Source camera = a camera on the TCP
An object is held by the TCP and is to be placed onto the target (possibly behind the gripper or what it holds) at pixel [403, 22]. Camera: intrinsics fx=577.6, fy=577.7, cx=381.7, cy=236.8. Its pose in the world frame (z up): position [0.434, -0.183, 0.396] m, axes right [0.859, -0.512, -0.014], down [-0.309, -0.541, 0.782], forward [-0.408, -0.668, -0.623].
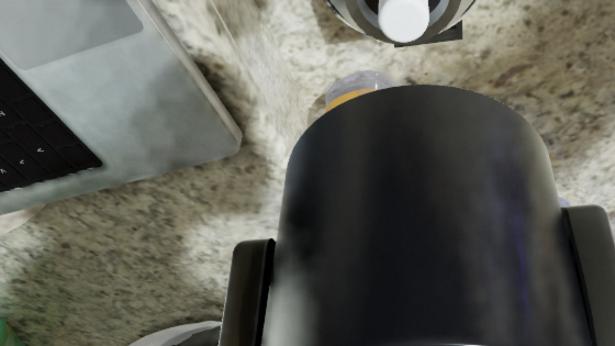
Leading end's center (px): (416,189)
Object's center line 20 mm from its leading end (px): (420,274)
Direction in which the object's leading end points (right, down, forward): [0.01, -0.80, 0.60]
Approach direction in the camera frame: [0.01, -0.78, 0.62]
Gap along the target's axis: 45.4 mm
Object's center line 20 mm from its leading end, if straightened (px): (419,272)
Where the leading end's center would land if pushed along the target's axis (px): (412,54)
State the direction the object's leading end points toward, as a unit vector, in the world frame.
[0.01, 0.02, -1.00]
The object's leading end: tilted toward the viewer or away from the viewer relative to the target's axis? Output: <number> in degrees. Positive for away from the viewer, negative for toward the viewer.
-1
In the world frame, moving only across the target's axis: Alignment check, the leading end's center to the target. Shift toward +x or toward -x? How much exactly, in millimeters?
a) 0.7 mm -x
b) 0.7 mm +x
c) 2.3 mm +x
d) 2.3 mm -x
c
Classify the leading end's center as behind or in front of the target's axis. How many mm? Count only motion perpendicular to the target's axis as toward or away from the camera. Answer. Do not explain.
8.8 mm behind
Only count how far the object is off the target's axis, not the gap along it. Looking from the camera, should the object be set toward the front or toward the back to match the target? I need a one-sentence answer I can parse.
It should be set toward the front.
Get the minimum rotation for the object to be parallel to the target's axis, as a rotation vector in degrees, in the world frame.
[-1, 0, 0]
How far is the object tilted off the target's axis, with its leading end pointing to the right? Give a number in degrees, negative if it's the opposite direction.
0
